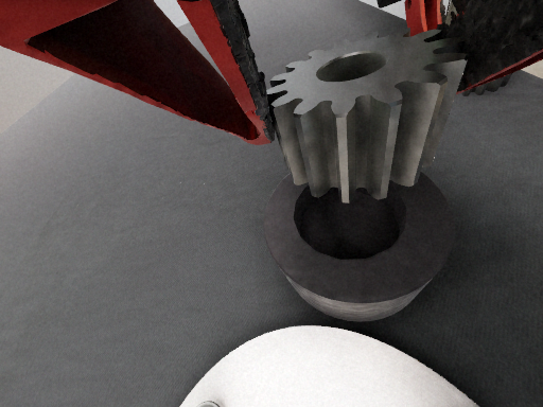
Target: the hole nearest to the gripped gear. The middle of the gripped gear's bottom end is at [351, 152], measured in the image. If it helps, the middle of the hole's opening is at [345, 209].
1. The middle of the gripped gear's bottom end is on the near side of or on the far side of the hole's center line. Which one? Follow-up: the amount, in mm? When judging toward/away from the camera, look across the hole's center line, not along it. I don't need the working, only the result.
3.3 mm to the far side

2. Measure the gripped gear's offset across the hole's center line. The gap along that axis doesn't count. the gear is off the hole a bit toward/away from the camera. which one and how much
away, 3.3 mm

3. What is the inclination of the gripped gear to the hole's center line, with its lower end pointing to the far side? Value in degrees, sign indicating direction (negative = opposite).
-3.2

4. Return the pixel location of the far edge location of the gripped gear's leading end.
[350, 116]

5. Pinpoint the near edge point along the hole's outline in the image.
[345, 259]

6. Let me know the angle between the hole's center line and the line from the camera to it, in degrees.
34.3

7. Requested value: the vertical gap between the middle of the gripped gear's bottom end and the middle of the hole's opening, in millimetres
27.3

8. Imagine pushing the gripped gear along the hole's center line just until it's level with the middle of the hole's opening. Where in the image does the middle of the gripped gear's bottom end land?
[351, 202]

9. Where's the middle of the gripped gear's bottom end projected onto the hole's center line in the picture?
[343, 160]
